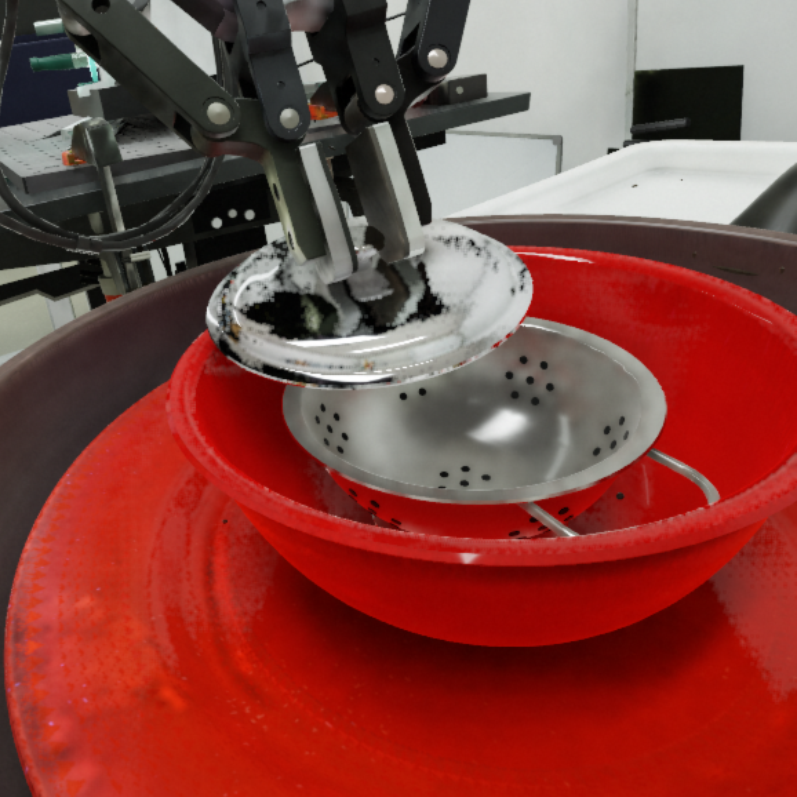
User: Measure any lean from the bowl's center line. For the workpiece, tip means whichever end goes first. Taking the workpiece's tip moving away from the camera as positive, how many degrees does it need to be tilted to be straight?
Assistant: -8.6°

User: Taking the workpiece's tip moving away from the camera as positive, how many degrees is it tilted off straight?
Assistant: 8.6°

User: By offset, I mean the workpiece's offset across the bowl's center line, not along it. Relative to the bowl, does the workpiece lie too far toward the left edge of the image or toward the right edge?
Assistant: It lies too far toward the left edge.

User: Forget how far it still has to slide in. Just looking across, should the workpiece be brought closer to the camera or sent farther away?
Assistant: closer

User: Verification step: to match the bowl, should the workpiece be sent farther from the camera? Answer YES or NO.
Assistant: NO

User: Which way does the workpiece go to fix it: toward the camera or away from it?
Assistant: Toward the camera, 21 mm.
